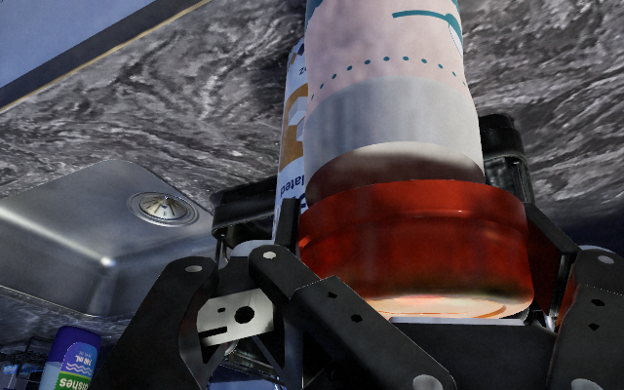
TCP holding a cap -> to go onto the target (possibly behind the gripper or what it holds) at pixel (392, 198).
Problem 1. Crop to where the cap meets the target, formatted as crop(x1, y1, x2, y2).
crop(280, 60, 610, 390)
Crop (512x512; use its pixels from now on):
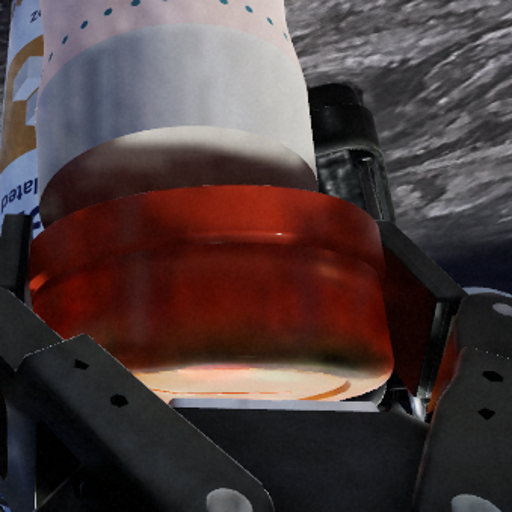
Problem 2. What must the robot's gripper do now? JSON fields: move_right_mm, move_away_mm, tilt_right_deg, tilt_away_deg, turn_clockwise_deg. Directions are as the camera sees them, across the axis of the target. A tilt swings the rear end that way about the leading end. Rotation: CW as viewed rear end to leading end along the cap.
{"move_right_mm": -3.7, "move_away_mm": -4.4, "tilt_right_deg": 0, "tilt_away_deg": -9, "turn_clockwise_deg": 0}
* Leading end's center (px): (195, 254)
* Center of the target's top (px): (174, 214)
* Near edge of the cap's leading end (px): (191, 181)
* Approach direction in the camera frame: [0.03, -0.84, 0.54]
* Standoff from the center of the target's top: 8 mm
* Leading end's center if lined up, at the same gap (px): (177, 246)
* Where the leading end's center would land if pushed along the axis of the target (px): (192, 223)
